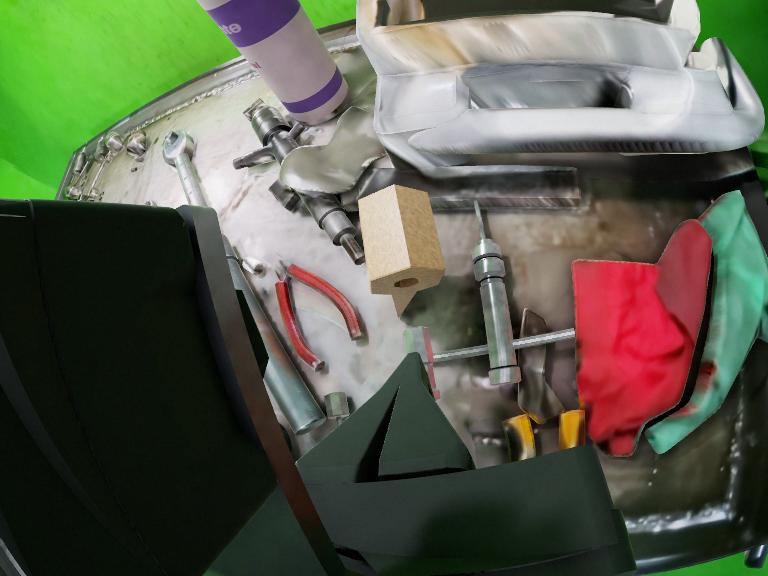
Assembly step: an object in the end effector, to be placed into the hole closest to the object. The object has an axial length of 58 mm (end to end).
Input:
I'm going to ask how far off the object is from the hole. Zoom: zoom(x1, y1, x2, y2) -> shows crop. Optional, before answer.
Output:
zoom(350, 230, 490, 370)
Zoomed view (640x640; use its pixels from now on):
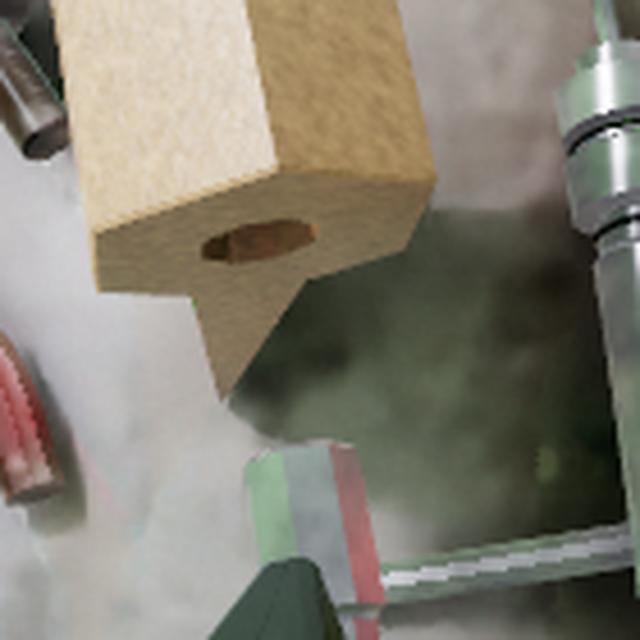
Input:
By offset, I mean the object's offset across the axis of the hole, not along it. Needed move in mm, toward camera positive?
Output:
-4 mm
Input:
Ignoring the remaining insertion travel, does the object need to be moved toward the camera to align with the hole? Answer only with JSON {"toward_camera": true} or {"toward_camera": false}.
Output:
{"toward_camera": false}
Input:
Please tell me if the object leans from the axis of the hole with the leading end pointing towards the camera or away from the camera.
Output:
Away
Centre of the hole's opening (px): (260, 242)
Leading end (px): (297, 456)
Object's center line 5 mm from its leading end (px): (306, 503)
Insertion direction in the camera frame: [-0.15, -0.94, 0.31]
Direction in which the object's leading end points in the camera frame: [-0.14, -0.91, 0.38]
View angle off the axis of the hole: 72 degrees
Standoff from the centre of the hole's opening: 24 mm
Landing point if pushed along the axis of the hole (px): (256, 231)
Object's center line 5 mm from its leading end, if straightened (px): (306, 504)
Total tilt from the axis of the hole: 4 degrees
